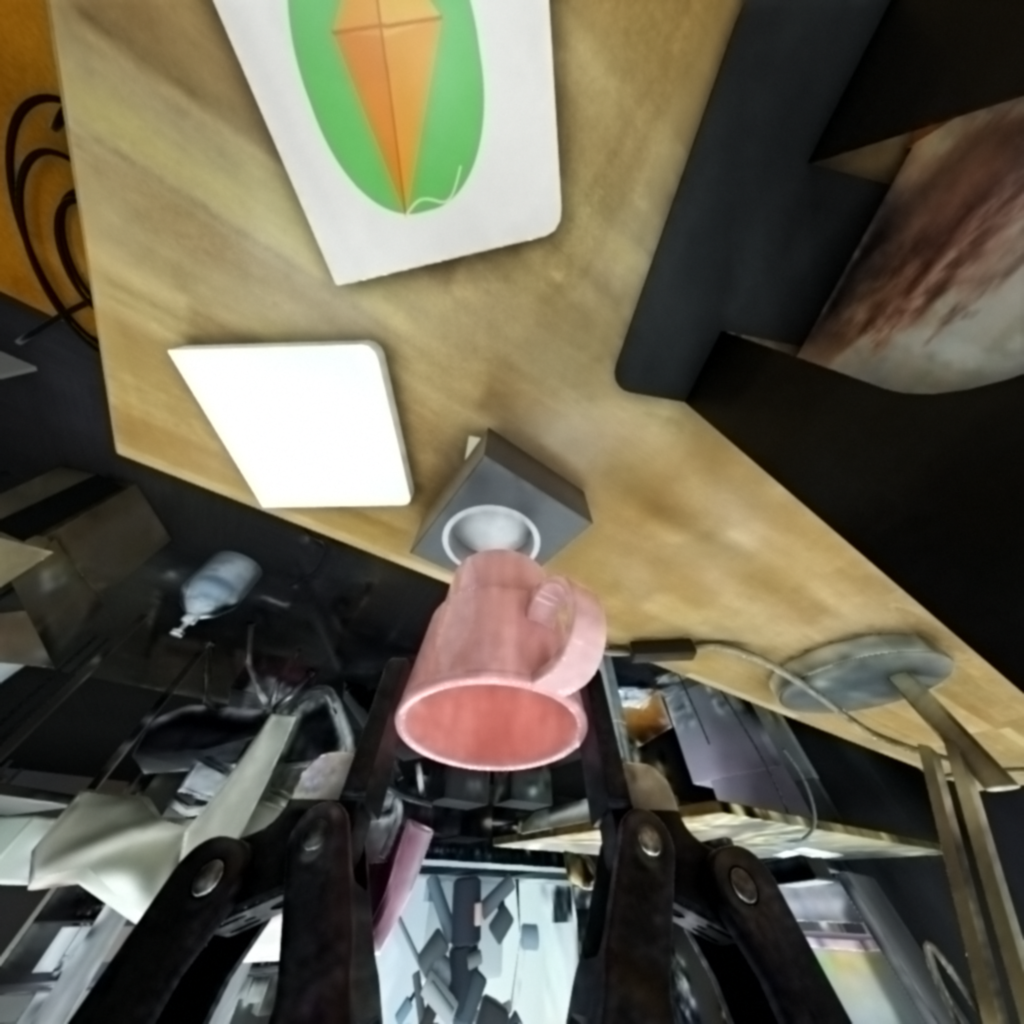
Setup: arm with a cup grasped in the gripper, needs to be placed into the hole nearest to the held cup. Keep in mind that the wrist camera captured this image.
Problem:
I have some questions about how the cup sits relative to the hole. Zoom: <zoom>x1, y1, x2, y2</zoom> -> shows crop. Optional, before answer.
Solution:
<zoom>280, 460, 740, 920</zoom>
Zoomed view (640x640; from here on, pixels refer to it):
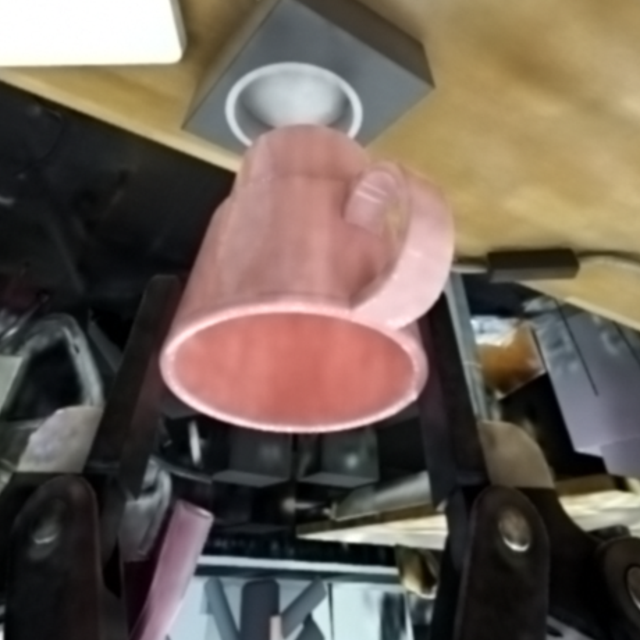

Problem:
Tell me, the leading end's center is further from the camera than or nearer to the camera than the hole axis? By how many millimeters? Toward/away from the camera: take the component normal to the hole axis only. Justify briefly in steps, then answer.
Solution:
Leading end at (306, 173), hole at (294, 116)
Gap along the axis ≈ 34.9 mm
Pushed straight in, it lands at (309, 106)
Its miss has a component of 11.3 px nearer to the camera
Scale that way ≈ 1.69 px/mm
Offset = 11.3 / 1.69 = 6.7 mm
=> Nearer, 6.7 mm

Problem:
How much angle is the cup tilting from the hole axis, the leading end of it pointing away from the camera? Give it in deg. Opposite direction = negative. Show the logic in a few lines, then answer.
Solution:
If it were straight, the cup would be seen about 52° from end-on
It's seen about 46° from end-on
Its tail end leans 52 - 46 = 6° nearer to the camera, so its leading end points further from the camera
=> 6

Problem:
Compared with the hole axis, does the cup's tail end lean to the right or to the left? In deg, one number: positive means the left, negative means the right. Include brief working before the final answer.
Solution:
Leading end at (306, 173)
50 mm back along its center line: (297, 312)
If it were straight, that would be at (299, 322)
The difference has a component of 2.1 px to the left
At about 3.76 px/mm, that's 2.1 / 3.76 = 0.6 mm
Its tail end leans asin(0.6 / 50) = 1° that way, so its leading end points to the right
=> 1
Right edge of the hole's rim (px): (353, 120)
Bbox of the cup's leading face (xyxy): [241, 121, 371, 216]
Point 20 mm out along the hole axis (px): (290, 152)
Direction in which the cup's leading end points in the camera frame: [0.01, -0.54, 0.84]
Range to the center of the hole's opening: 18.9 cm
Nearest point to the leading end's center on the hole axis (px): (288, 183)
